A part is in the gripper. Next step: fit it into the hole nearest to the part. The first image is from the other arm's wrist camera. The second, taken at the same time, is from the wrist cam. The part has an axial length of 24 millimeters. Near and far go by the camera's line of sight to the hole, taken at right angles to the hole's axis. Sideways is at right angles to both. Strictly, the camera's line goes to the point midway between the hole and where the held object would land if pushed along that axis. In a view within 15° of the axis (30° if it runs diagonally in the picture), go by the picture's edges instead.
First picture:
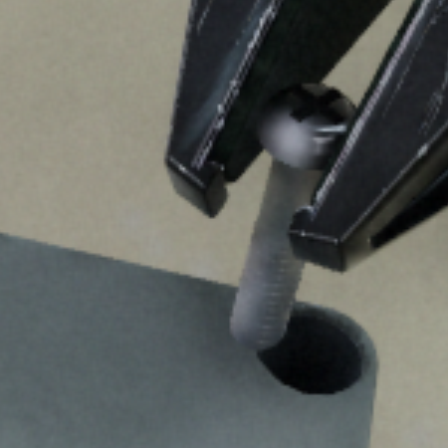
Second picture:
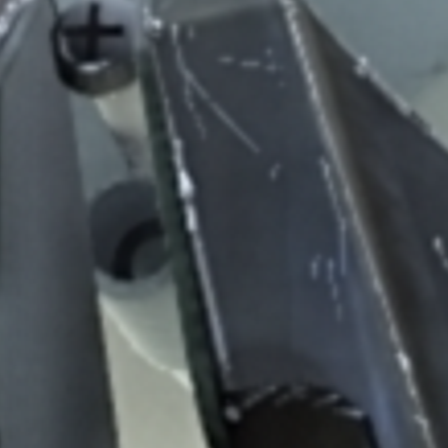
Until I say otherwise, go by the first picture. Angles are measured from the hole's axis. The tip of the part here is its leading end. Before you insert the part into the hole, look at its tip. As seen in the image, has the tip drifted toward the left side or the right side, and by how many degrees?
The right side, 3 degrees
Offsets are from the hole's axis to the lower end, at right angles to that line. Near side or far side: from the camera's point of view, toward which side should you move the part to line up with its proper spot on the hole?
Far side
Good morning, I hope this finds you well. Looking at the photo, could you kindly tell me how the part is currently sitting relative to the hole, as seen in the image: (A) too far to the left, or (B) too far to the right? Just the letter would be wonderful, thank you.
A
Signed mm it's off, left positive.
4 mm
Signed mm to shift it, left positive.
-4 mm
